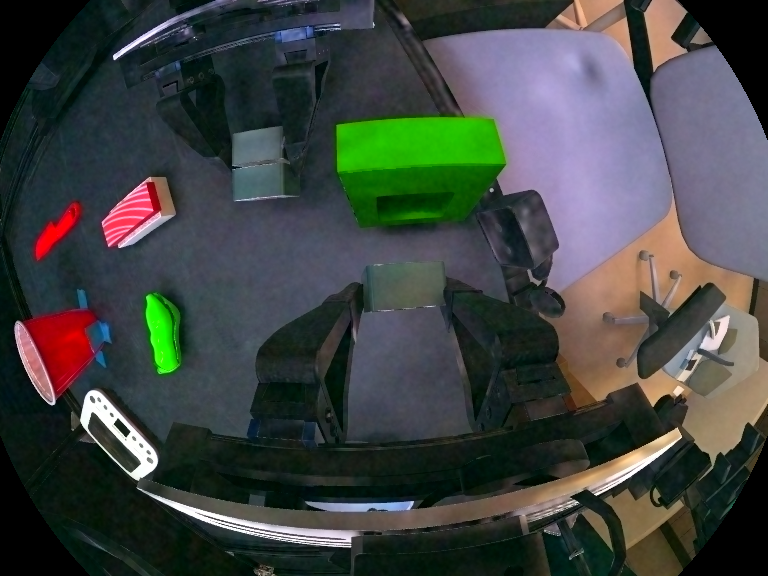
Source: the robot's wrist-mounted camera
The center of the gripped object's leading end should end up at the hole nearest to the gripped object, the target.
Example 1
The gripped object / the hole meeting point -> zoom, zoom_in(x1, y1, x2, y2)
zoom_in(250, 120, 470, 340)
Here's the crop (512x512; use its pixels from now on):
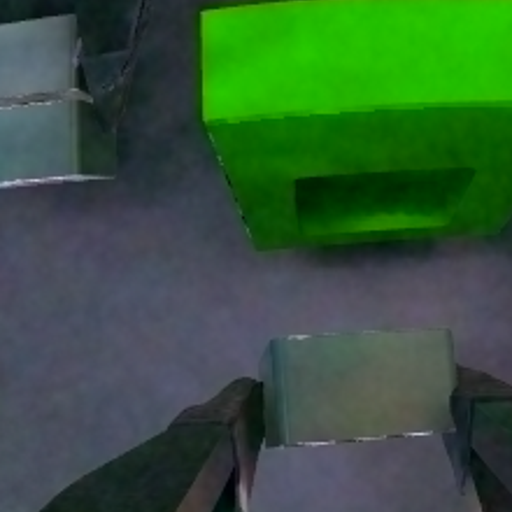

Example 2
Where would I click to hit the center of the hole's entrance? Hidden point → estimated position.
(379, 204)

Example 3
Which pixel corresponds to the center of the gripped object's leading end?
(346, 345)

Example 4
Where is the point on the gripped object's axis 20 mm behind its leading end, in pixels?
(355, 435)

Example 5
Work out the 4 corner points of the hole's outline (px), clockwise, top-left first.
(290, 178), (478, 167), (448, 225), (299, 236)

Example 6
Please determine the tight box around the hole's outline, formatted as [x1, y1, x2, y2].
[290, 167, 478, 236]

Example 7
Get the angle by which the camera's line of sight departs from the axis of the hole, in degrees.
70 degrees

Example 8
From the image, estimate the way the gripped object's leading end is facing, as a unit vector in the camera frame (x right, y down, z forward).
[-0.09, -0.99, 0.08]

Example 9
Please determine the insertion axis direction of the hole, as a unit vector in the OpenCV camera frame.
[-0.08, -0.99, 0.08]

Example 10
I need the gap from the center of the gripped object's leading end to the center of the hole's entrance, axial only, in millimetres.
31 mm

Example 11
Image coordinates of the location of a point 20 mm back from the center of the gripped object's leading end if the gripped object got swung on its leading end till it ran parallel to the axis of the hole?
(354, 435)

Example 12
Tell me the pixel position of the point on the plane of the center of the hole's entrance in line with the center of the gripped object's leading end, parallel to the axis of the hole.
(334, 212)

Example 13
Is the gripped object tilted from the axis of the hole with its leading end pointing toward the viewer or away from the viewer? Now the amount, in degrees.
0 degrees

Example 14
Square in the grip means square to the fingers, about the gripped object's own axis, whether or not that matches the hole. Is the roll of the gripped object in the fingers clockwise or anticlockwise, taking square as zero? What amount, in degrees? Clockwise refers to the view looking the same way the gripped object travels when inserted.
clockwise, 10 degrees

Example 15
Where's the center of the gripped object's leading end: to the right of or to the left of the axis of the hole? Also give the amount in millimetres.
left, 10 mm

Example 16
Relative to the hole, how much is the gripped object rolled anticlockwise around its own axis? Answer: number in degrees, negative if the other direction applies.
-11

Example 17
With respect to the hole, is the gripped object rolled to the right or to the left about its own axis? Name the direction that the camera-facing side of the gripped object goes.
right

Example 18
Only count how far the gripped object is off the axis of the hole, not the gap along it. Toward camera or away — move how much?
2 mm toward the camera.

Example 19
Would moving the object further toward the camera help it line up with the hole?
Yes
